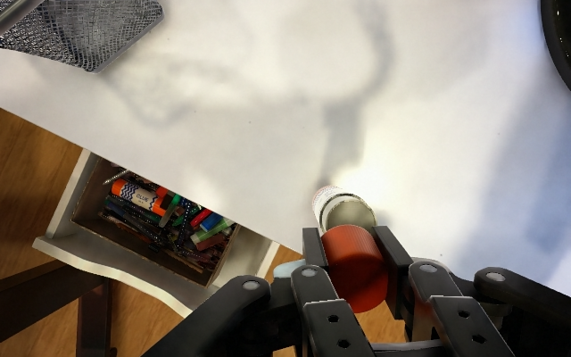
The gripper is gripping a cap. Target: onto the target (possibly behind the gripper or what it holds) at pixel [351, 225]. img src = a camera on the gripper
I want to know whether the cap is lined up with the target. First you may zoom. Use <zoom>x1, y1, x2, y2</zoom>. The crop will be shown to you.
<zoom>260, 130, 450, 320</zoom>
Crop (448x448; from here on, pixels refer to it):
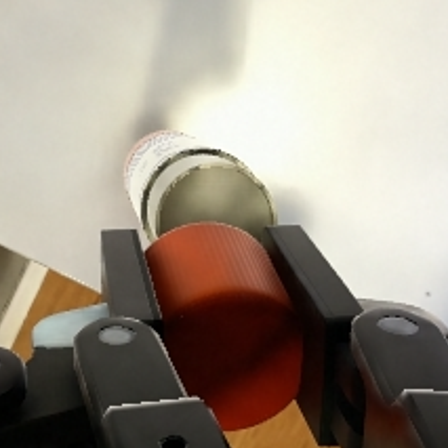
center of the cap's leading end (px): (201, 287)
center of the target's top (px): (216, 223)
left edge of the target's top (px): (154, 223)
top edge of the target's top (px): (216, 162)
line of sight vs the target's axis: 12°
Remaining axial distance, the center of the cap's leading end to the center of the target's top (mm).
Hard to tell from nearly end-on: about 0 to 15 mm. A side view would help.
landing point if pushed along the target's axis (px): (197, 280)
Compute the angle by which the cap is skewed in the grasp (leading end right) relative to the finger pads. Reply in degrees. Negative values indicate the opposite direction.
-1
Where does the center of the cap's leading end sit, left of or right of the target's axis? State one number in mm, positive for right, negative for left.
-3.6
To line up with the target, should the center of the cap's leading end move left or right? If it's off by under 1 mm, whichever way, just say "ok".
right
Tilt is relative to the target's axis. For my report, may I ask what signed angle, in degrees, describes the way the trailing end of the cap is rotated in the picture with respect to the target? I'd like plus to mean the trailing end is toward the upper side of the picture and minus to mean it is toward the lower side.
-17°
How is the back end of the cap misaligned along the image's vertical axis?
Tilted down
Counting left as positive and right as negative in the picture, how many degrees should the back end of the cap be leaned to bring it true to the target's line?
3°
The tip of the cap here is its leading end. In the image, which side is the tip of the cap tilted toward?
Left
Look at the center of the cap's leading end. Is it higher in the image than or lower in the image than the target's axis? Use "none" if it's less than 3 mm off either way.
lower
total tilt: 18°
